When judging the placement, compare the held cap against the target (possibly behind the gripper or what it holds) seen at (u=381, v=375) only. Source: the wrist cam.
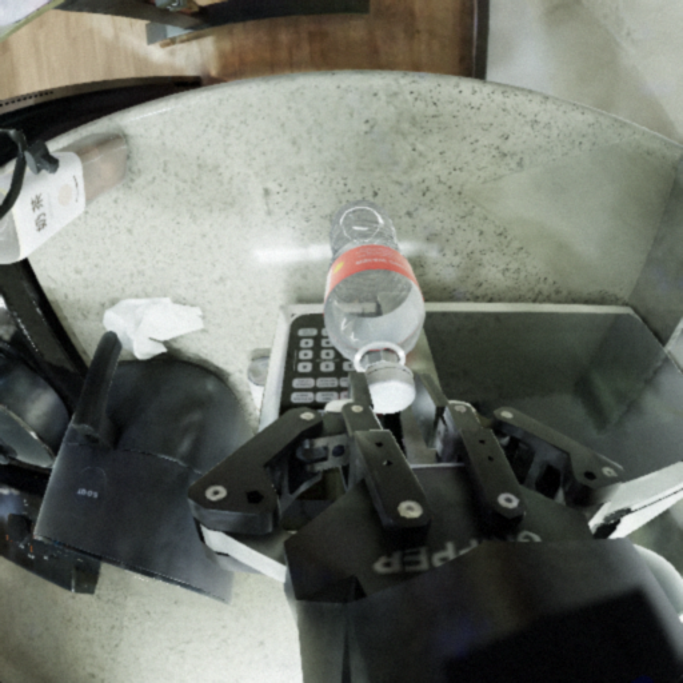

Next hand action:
Move the held cap 2 mm left and 3 mm to the far side. Then slide it straight on.
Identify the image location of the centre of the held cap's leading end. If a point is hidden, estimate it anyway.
[386, 380]
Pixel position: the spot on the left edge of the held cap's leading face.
[358, 384]
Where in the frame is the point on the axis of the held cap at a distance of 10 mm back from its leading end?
[388, 396]
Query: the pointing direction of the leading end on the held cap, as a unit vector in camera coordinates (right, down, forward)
[-0.02, -0.68, 0.73]
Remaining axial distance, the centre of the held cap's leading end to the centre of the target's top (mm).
7 mm
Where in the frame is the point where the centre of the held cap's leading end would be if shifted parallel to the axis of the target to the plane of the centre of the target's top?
[385, 371]
